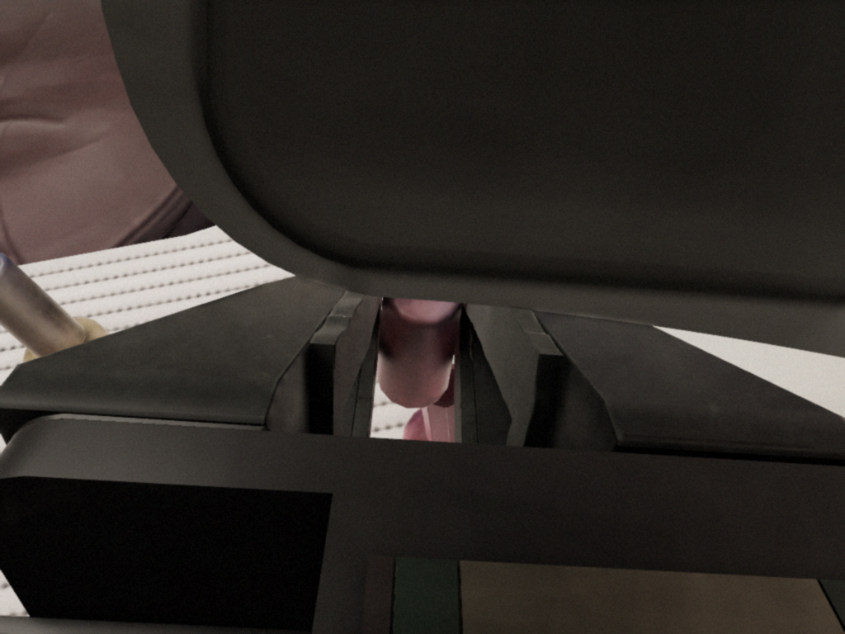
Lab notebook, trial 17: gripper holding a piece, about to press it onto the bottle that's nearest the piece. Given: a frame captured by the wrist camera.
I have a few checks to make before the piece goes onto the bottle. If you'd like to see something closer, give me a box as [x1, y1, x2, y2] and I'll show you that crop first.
[270, 250, 520, 500]
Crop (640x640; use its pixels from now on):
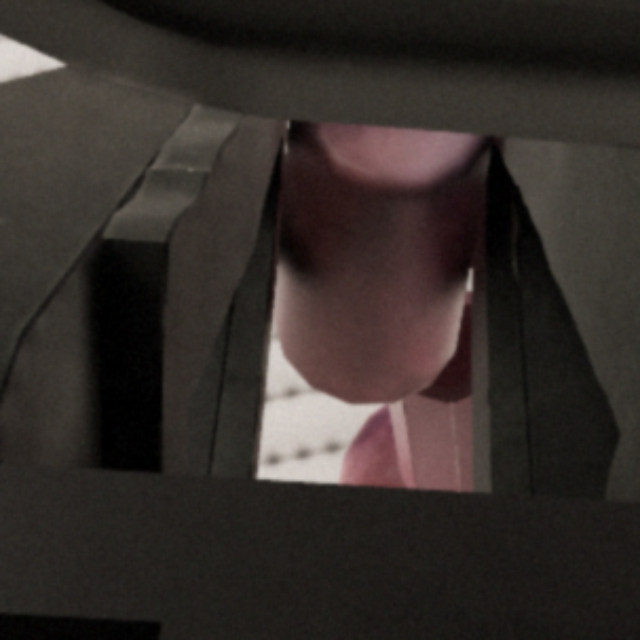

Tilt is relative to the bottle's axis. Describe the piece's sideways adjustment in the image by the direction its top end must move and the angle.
Left, 8.2°

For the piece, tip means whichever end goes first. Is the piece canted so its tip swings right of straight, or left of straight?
Left

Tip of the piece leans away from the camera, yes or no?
Yes

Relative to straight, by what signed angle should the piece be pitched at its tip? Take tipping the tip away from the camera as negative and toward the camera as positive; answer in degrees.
+2.4°

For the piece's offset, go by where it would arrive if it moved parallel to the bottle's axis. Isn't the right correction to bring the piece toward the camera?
No

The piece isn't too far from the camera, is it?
No, it isn't.

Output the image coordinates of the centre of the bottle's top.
(446, 342)

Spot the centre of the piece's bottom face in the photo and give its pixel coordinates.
(366, 322)

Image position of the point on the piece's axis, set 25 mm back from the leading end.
(387, 164)

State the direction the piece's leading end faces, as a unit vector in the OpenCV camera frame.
[-0.07, 0.54, 0.84]

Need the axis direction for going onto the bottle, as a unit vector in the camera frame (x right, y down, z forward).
[0.07, 0.56, 0.83]

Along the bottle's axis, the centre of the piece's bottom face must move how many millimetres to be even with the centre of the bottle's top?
9.7 mm
